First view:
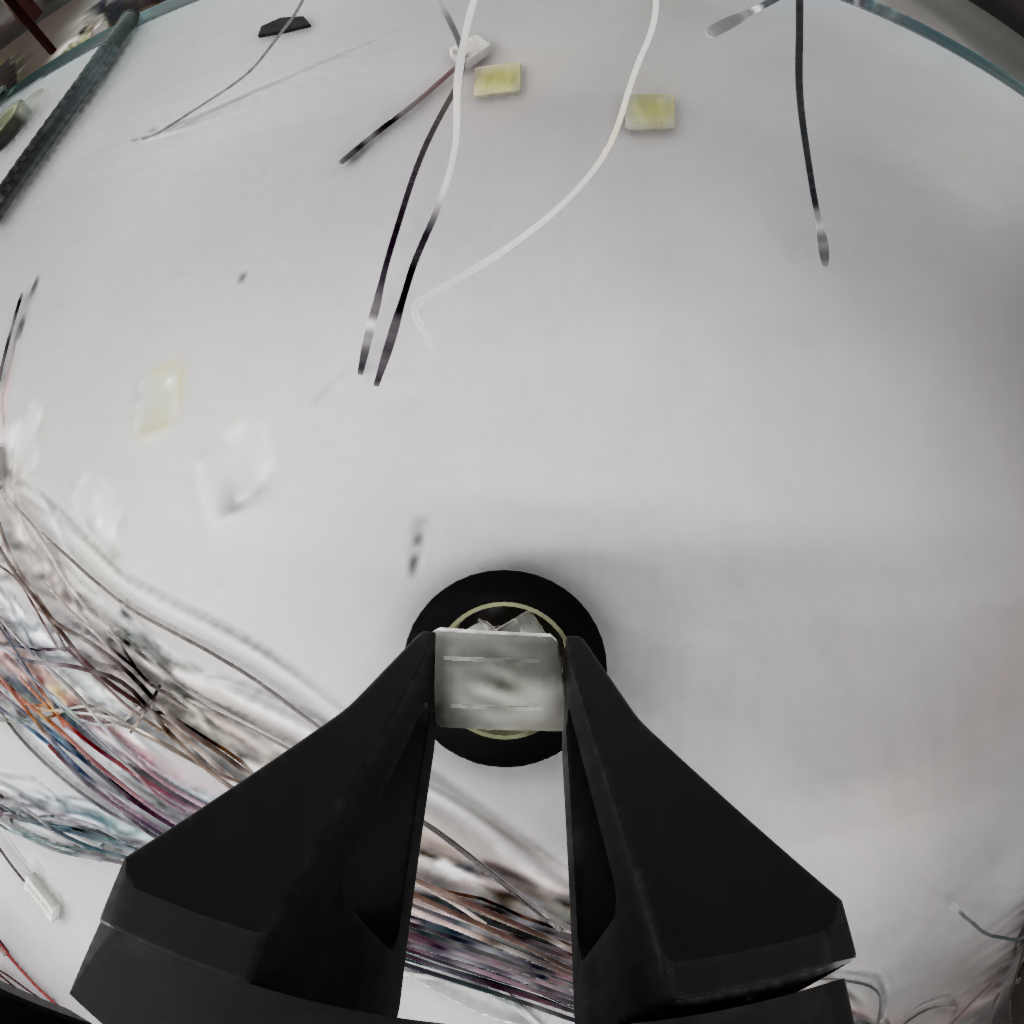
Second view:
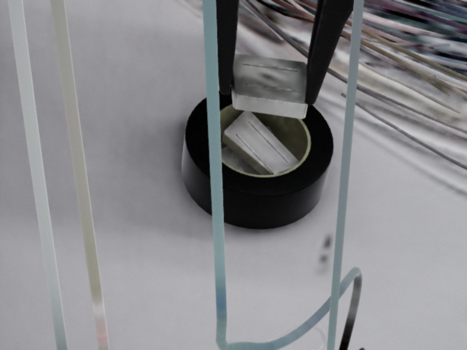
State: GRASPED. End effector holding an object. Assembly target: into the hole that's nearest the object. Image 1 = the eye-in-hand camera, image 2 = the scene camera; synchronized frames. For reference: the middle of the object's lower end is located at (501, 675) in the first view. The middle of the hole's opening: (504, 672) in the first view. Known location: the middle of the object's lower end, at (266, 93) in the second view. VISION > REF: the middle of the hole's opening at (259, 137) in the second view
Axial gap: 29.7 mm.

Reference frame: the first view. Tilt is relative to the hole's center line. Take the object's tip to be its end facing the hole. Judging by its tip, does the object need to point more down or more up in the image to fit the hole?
up

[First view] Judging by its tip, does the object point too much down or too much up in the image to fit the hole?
down

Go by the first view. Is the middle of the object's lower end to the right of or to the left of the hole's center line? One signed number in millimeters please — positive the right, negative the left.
1

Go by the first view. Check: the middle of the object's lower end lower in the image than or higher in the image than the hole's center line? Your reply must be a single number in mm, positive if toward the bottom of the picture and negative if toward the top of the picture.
-5

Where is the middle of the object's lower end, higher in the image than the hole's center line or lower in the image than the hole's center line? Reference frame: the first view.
higher
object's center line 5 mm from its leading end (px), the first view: (500, 679)
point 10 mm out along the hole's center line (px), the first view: (502, 680)
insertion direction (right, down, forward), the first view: [0.03, 0.11, 0.99]
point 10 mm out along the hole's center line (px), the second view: (262, 119)
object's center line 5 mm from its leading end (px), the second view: (268, 84)
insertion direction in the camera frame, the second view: [-0.10, 0.63, 0.77]
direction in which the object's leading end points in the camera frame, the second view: [-0.09, 0.61, 0.79]
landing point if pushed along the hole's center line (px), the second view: (257, 147)
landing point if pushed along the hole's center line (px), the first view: (506, 654)

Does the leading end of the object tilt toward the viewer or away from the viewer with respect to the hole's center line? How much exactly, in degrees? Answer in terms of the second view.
away, 2°

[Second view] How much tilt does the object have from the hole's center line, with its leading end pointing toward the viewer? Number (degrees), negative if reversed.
-2
